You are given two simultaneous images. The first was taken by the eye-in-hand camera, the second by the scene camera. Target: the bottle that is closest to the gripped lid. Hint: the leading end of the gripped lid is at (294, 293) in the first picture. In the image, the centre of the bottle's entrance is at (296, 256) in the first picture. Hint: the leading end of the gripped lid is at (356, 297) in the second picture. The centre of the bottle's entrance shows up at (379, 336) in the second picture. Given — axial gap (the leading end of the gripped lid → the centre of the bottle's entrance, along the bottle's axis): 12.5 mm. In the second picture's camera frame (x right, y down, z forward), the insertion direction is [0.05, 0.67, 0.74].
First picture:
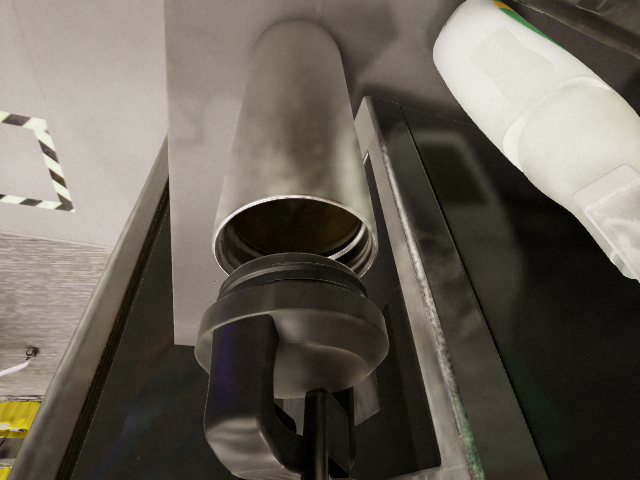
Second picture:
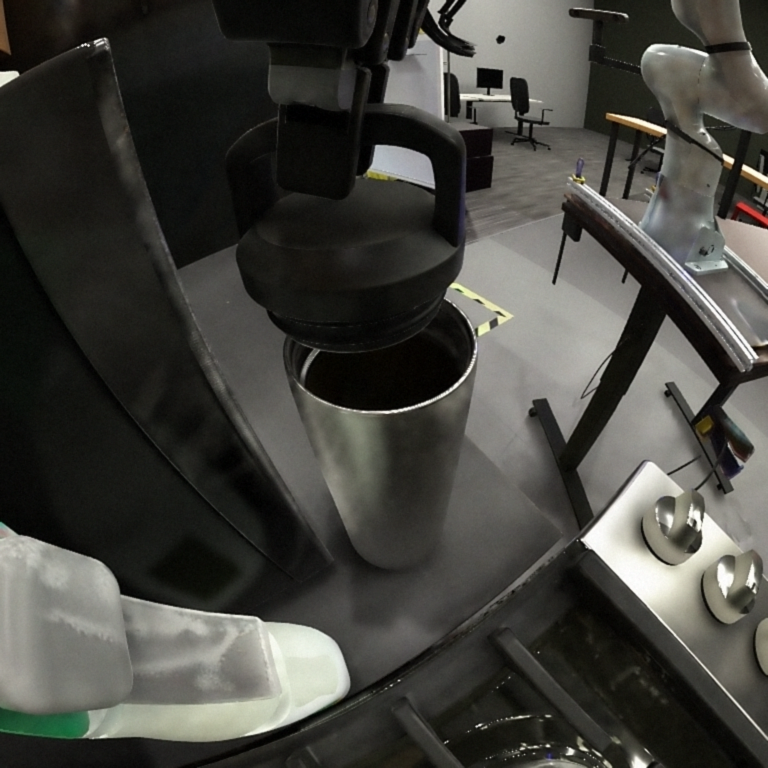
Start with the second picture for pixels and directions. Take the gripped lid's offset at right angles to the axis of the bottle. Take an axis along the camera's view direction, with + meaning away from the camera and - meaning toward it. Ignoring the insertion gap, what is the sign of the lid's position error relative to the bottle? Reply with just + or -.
+

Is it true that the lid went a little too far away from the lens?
Yes

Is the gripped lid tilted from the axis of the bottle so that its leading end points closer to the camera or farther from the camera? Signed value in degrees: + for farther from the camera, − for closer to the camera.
+1

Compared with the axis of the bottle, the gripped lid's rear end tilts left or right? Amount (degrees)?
Right, 1 deg

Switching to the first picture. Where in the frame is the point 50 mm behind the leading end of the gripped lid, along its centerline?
(293, 415)

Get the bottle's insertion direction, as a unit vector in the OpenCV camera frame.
[-0.04, -0.76, 0.65]

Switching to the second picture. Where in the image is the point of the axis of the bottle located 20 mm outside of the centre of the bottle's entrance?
(376, 292)

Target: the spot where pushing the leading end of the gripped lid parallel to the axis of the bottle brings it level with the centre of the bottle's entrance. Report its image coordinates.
(359, 323)

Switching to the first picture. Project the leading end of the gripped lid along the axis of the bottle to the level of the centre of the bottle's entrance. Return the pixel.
(294, 271)

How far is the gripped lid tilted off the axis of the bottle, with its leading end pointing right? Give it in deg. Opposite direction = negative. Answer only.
0
